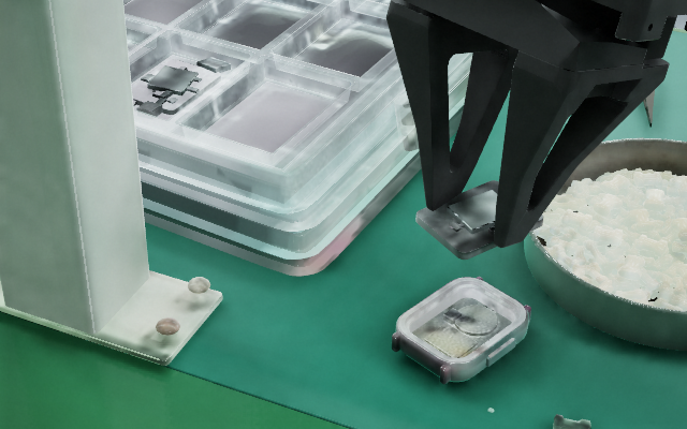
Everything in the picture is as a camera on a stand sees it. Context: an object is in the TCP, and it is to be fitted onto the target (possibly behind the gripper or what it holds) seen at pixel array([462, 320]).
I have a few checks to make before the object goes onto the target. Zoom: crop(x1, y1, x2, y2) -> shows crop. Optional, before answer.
crop(350, 149, 630, 429)
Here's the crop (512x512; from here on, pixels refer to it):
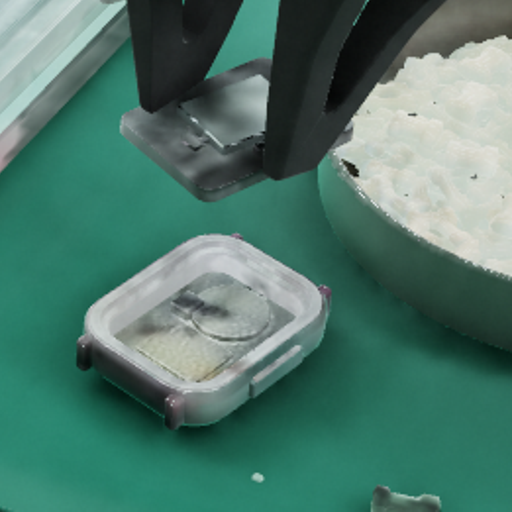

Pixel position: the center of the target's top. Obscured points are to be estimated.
(206, 314)

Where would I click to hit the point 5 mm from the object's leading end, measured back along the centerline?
(238, 113)

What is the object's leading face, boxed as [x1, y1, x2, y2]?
[114, 66, 359, 207]

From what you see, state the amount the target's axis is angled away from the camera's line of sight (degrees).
49°

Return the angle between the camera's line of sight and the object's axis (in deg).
53°

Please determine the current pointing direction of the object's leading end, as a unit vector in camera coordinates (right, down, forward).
[0.00, 0.80, 0.60]

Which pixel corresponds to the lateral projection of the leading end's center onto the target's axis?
(216, 185)

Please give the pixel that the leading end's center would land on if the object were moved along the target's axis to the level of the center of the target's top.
(225, 261)

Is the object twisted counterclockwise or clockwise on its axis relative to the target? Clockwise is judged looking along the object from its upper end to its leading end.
clockwise

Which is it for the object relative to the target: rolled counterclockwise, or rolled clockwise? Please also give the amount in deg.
clockwise, 11°

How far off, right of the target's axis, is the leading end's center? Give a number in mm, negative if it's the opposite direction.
3.1

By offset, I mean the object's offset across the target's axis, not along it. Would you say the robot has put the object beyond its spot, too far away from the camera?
Yes

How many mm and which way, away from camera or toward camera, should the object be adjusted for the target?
16.9 mm toward the camera.

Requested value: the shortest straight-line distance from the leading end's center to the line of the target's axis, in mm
17.2 mm
